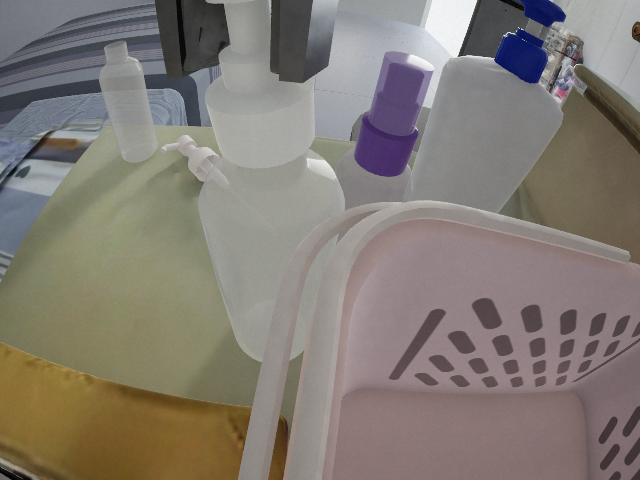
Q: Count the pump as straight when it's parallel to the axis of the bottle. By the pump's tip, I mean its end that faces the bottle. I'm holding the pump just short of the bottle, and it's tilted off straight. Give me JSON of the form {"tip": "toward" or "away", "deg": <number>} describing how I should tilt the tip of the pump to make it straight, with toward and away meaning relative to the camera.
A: {"tip": "toward", "deg": 3}

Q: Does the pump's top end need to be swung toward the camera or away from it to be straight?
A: The top end needs to be swung away from the camera.

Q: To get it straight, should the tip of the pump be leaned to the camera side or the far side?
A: Lean it 3° to the camera side.

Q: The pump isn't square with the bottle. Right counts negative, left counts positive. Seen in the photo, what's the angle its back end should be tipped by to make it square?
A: -6°

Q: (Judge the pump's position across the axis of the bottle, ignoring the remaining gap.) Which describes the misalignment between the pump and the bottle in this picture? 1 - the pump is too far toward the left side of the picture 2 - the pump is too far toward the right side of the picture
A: 1

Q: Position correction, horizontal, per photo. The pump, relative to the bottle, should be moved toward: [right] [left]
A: Right

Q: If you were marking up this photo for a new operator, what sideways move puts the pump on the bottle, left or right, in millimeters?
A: Right, 2 mm

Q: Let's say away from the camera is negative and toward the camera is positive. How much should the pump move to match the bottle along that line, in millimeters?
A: -1 mm

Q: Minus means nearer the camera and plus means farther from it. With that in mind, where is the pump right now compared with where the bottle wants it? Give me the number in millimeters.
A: -1 mm
